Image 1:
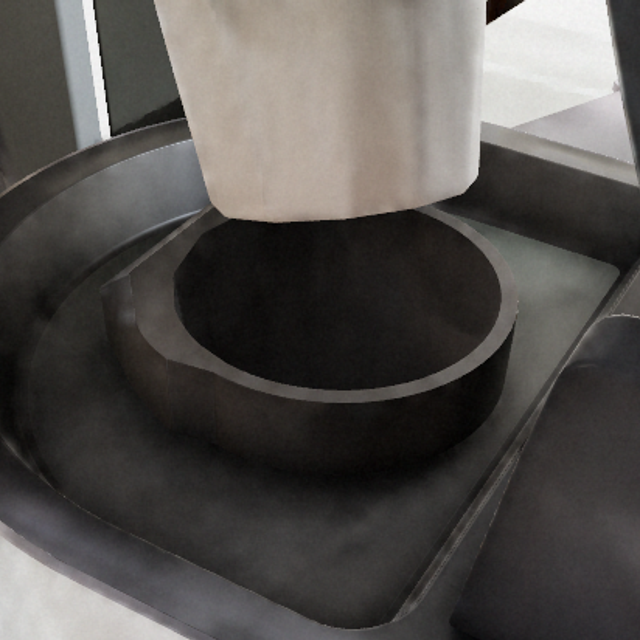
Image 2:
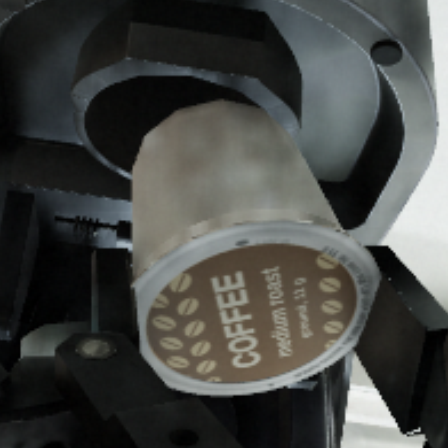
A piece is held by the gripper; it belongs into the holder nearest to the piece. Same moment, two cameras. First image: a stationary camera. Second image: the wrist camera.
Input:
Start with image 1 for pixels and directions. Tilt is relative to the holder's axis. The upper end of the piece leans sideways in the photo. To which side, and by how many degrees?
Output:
Left, 8°
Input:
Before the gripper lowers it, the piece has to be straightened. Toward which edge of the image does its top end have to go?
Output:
Right
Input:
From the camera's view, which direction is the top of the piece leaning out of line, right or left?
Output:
Left
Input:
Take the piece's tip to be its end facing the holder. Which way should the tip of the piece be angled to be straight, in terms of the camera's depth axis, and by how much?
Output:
Away from the camera, 20°
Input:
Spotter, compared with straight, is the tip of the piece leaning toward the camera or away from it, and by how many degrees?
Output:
Toward the camera, 20°
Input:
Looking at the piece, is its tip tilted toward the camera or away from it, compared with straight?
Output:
toward
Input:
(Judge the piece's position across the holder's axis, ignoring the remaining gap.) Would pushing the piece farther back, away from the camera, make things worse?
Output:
Yes
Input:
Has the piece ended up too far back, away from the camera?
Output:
Yes
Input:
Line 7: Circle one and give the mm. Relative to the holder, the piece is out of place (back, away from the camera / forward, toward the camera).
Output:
Back, away from the camera, 8.9 mm
